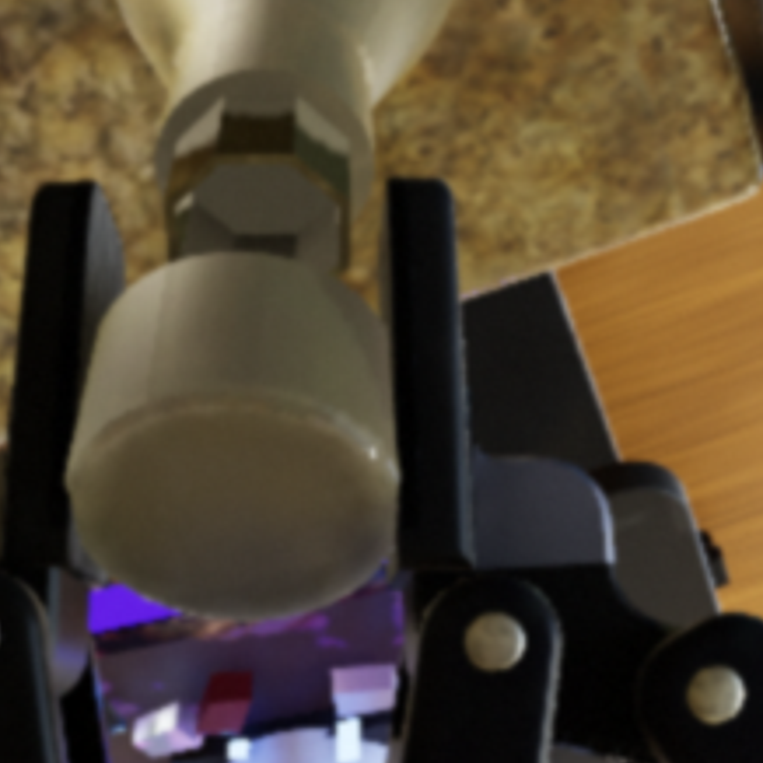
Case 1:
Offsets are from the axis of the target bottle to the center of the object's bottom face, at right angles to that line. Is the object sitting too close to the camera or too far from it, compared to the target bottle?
Too close
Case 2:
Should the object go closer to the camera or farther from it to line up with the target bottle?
Farther
